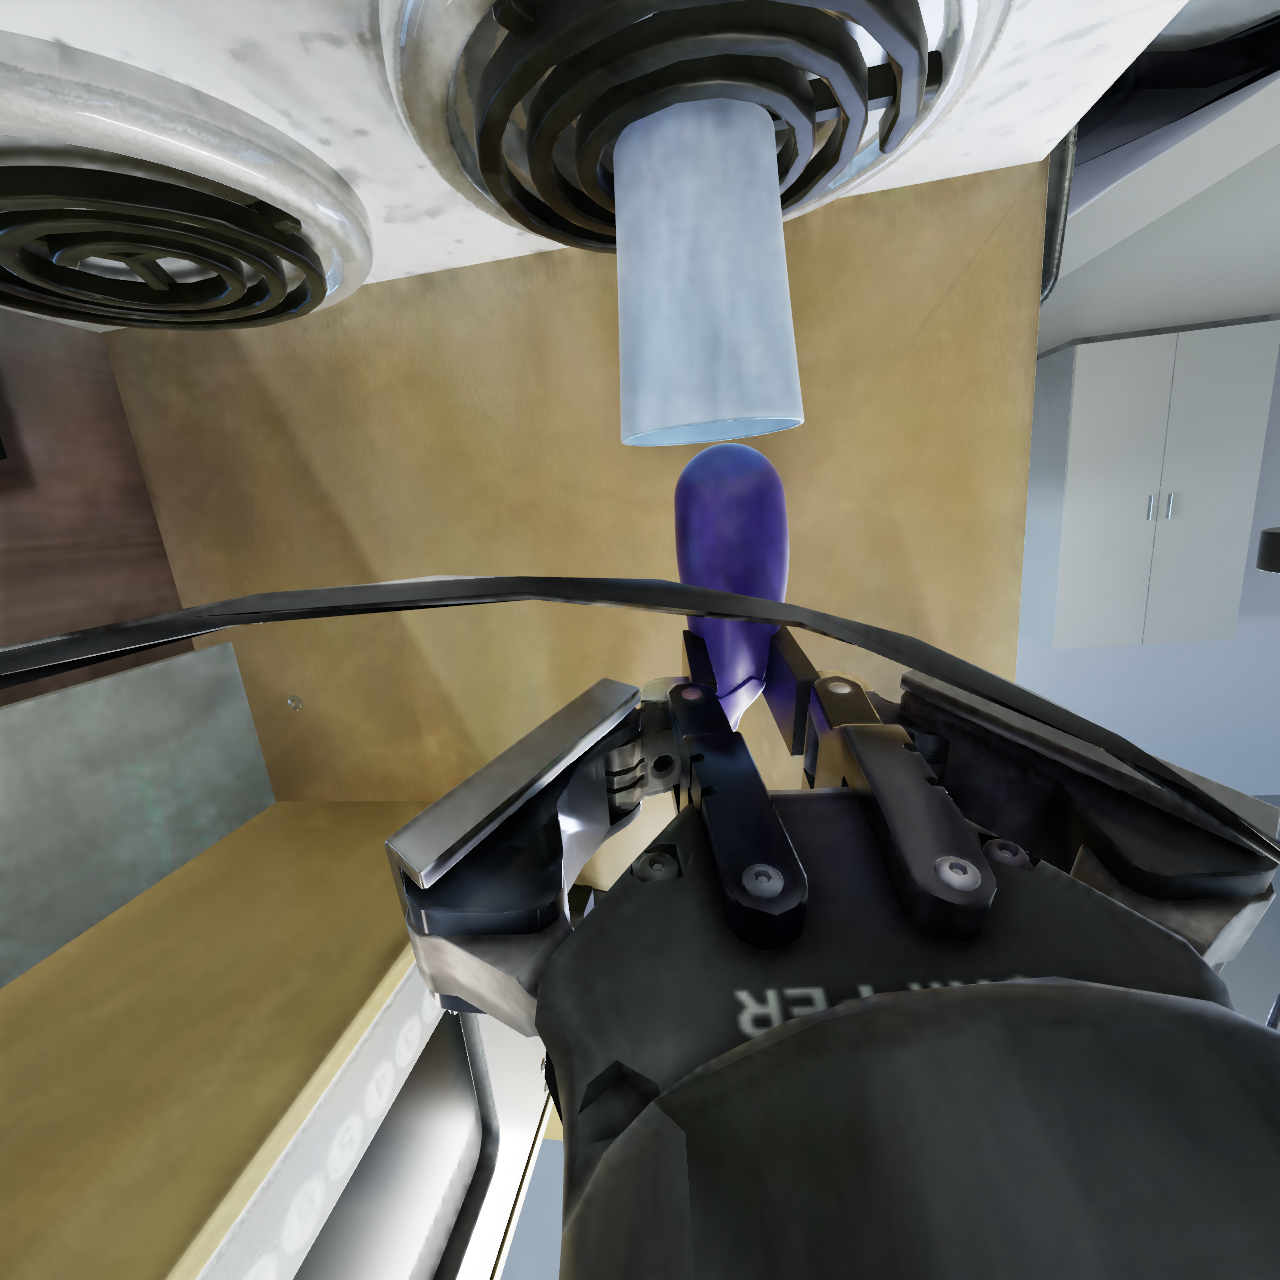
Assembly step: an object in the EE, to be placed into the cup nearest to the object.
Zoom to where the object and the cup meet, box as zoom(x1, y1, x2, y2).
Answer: zoom(460, 240, 940, 720)
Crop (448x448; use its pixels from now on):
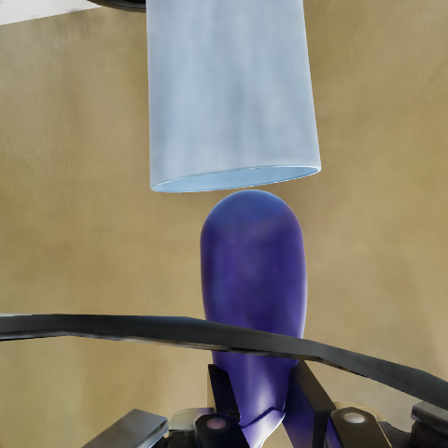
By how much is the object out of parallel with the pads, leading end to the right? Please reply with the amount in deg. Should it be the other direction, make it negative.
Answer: -4
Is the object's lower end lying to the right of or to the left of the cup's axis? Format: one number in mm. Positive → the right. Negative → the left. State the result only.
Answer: 3.5
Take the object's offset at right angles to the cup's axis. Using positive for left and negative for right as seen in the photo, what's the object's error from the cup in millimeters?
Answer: -3.5 mm
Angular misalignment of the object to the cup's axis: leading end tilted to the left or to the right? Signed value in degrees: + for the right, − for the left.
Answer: 0
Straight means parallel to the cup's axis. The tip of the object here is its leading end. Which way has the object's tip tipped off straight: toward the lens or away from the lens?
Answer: Toward the lens, by 4°.
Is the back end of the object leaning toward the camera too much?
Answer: No
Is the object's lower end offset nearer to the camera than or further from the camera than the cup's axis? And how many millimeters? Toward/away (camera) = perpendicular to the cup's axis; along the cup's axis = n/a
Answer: Unclear from this view: probably between 11.0 mm nearer and 2.0 mm further. I'd look again from closer, or from another side.
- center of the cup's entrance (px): [234, 180]
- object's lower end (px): [246, 189]
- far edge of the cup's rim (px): [235, 187]
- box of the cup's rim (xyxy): [154, 166, 317, 191]
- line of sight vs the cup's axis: 84 deg
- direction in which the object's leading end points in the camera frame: [-0.10, -0.95, -0.31]
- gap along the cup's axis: 2.9 mm
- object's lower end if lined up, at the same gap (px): [234, 191]
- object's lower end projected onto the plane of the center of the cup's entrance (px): [246, 179]
